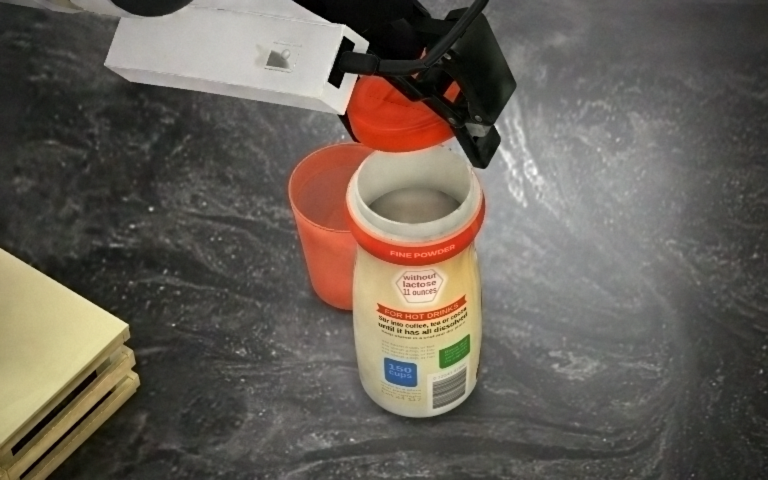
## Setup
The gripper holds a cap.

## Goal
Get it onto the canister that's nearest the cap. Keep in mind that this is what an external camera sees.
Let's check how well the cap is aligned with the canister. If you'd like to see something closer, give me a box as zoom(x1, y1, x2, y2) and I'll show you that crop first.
zoom(260, 10, 530, 280)
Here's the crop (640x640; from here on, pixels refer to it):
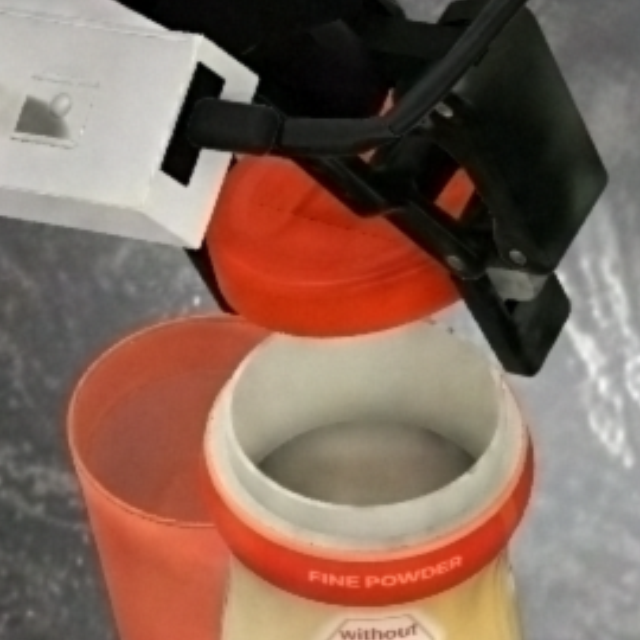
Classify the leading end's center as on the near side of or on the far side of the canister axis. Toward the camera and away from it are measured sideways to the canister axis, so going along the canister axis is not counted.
Far side
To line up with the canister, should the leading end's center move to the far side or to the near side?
Near side
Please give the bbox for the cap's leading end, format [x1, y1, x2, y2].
[217, 133, 536, 340]
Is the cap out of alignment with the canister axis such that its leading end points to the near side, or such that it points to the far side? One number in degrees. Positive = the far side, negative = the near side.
-9
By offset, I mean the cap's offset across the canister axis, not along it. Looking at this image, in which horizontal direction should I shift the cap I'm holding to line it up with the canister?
To the left.
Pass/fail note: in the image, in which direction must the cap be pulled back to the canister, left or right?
Left
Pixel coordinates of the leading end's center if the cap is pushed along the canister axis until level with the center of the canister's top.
(378, 333)
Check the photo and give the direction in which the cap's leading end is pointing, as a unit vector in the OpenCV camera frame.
[0.26, 0.74, 0.61]
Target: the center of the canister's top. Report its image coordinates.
(365, 407)
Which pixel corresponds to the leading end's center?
(375, 234)
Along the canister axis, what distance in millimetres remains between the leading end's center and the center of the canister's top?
32 mm
